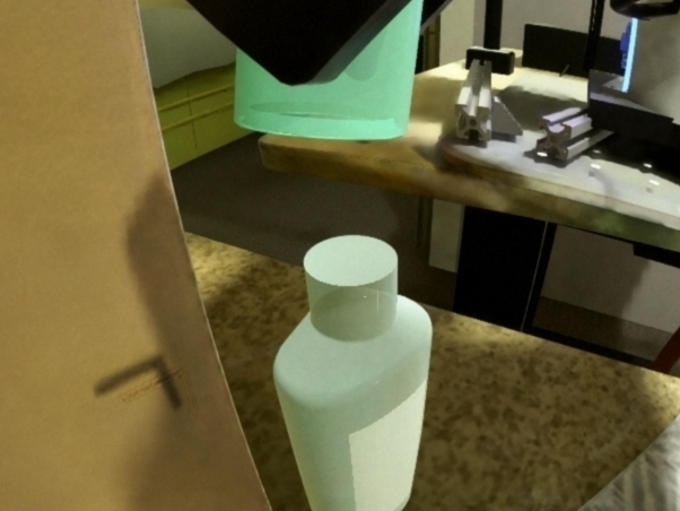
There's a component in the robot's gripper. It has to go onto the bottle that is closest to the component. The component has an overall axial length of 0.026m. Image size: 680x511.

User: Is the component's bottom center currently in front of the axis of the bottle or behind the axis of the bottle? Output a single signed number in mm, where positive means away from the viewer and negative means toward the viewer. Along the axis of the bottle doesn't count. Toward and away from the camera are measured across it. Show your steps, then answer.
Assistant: Bottom at [320, 125], bottle at [350, 258]
Gap along the axis ≈ 29.0 mm
Pushed straight on, it lands at [332, 302]
Its miss has a component of 42.7 px toward the viewer
Scale that way ≈ 3.29 px/mm
Offset = 42.7 / 3.29 = 13.0 mm
=> -13.0

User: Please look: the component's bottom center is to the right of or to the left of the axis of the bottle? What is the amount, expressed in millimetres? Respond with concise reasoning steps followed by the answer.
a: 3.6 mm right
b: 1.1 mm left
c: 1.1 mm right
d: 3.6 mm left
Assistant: Bottom at [320, 125], bottle at [350, 258]
Gap along the axis ≈ 29.0 mm
Pushed straight on, it lands at [332, 302]
Its miss has a component of 20.6 px to the left
Scale that way ≈ 5.75 px/mm
Offset = 20.6 / 5.75 = 3.6 mm
=> d

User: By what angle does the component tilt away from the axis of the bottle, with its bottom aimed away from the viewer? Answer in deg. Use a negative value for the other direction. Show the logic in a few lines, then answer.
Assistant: Bottom at [320, 125]
10 mm back along its center line: [326, 49]
If it were straight, that would be at [316, 49]
The difference has a component of 0.8 px away from the viewer
At about 0.71 px/mm, that's 0.8 / 0.71 = 1.1 mm
Its top leans asin(1.1 / 10) = 6° that way, so its bottom points toward the viewer
=> -6

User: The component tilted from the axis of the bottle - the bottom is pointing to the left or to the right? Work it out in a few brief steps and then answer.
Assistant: Bottom at [320, 125]
10 mm back along its center line: [326, 49]
If it were straight, that would be at [316, 49]
The difference has a component of 10.2 px to the right
At about 8.04 px/mm, that's 10.2 / 8.04 = 1.3 mm
Its top leans asin(1.3 / 10) = 7° that way, so its bottom points to the left
=> Left

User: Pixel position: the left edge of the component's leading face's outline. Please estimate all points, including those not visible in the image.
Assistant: [235, 121]

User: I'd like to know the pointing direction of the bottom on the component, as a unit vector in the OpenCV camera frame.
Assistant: [-0.10, 0.88, 0.46]

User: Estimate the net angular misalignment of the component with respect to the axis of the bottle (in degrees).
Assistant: 10 deg
